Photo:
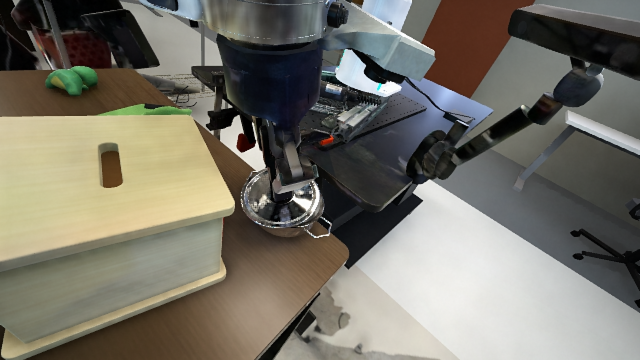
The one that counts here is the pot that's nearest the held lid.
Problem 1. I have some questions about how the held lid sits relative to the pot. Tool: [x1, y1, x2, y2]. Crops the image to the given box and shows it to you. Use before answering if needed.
[200, 140, 370, 310]
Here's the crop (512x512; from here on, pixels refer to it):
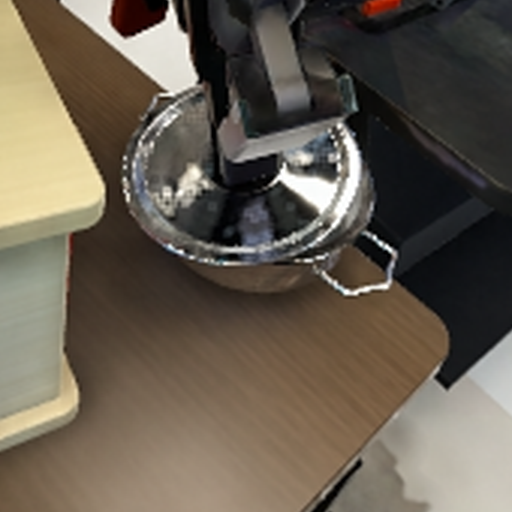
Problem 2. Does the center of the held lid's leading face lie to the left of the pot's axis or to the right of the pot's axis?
Left
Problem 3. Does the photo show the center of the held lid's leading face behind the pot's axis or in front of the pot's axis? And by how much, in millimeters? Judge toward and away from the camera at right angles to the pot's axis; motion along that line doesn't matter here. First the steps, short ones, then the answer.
Leading end at [244, 164], pot at [266, 173]
Gap along the axis ≈ 14.8 mm
Pushed straight on, it lands at [237, 189]
Its miss has a component of 22.9 px toward the viewer
Scale that way ≈ 1.6 px/mm
Offset = 22.9 / 1.6 = 14.3 mm
Answer: 14.3 mm in front
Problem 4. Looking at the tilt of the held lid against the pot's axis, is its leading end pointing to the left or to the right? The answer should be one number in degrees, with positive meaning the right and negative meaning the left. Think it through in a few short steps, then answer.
Leading end at [244, 164]
10 mm back along its center line: [243, 149]
If it were straight, that would be at [248, 147]
The difference has a component of 4.3 px to the left
At about 2.49 px/mm, that's 4.3 / 2.49 = 1.7 mm
Its back end leans asin(1.7 / 10) = 10° that way, so its leading end points to the right
Answer: 10
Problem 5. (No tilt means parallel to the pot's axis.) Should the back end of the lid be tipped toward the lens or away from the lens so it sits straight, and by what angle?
Away from the lens, 11°
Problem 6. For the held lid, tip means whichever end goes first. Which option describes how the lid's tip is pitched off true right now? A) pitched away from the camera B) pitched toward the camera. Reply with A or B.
A
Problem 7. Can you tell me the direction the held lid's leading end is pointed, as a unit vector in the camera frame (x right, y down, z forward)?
[-0.08, 0.66, 0.75]
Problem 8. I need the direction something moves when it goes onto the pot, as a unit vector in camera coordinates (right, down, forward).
[-0.27, 0.75, 0.60]
